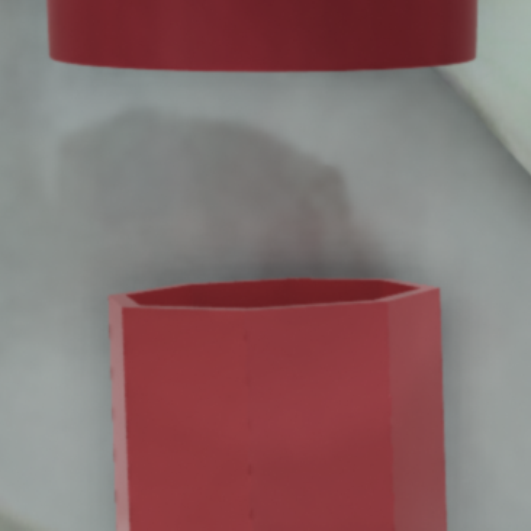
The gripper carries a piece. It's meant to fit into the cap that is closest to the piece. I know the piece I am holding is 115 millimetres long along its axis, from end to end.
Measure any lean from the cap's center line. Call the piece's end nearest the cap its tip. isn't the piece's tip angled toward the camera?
no

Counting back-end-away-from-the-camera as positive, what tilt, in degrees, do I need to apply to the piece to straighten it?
11.7 degrees

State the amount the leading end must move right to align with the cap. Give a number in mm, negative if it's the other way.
-0.3

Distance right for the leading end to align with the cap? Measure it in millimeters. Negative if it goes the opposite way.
-0.3

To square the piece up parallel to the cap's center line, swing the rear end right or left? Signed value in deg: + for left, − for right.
+1.2
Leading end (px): (271, 291)
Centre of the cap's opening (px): (265, 55)
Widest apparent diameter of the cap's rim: 401 px
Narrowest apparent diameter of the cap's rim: 26 px
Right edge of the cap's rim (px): (461, 55)
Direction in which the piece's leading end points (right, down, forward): [-0.03, -1.00, -0.02]
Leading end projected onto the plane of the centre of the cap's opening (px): (269, 55)
